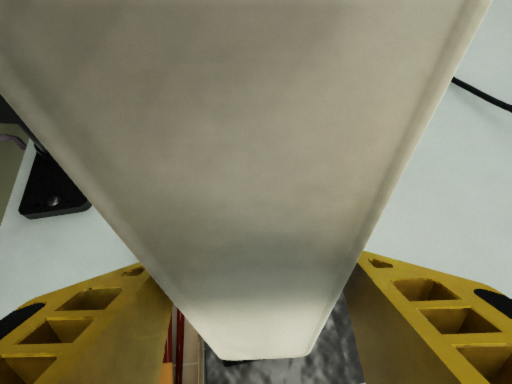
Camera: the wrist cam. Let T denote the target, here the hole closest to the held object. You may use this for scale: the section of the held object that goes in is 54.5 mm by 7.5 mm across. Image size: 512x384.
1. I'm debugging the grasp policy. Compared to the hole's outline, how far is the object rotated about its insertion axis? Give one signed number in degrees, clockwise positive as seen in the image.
7°
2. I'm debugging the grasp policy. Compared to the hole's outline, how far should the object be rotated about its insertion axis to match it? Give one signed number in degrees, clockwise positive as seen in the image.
-7°
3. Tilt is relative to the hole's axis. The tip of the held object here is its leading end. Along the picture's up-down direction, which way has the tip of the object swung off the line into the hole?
Downward
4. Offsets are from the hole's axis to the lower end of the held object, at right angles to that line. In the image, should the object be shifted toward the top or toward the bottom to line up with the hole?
Toward the top
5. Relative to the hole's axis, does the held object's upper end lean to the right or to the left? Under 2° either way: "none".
none
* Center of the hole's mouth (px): (263, 351)
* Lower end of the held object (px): (264, 352)
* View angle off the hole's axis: 5°
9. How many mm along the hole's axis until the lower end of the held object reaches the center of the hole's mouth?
Unclear from nearly end-on: about 18 to 42 mm. A look from the side would settle it.
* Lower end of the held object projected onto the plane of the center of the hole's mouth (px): (264, 355)
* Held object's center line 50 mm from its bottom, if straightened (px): (263, 342)
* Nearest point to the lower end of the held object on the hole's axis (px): (263, 347)
